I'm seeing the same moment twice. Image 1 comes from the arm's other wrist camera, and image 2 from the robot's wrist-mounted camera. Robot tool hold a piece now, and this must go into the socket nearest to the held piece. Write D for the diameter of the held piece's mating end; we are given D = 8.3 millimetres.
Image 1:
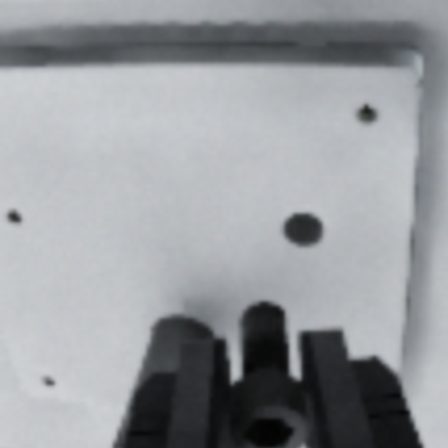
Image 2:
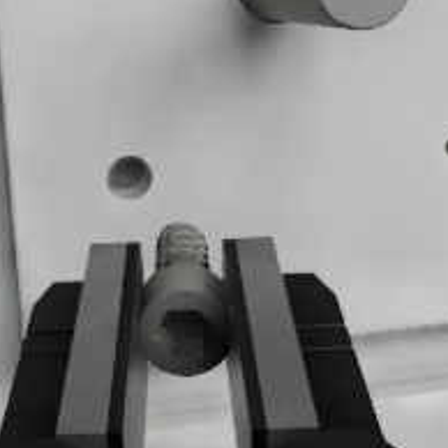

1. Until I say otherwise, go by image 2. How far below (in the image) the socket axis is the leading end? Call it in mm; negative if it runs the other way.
+4.1
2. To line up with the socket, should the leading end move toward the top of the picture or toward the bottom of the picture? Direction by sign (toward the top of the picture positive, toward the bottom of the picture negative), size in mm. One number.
+4.1
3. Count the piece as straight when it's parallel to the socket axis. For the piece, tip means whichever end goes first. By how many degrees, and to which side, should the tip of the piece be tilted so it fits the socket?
10° to the left
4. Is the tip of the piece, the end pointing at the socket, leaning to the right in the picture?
Yes
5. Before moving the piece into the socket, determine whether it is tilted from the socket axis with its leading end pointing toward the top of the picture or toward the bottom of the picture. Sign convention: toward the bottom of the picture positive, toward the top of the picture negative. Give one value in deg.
-6
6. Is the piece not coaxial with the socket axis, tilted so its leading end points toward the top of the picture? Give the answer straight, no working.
yes
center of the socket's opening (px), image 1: (303, 230)
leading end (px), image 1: (263, 318)
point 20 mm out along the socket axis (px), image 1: (292, 293)
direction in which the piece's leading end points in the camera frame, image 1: [-0.04, -0.51, 0.86]
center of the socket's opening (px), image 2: (129, 178)
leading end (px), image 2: (181, 245)
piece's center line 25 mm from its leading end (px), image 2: (185, 321)
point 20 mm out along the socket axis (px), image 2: (145, 204)
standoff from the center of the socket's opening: 31.4 mm
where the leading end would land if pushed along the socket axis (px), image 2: (149, 197)
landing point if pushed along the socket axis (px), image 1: (285, 213)
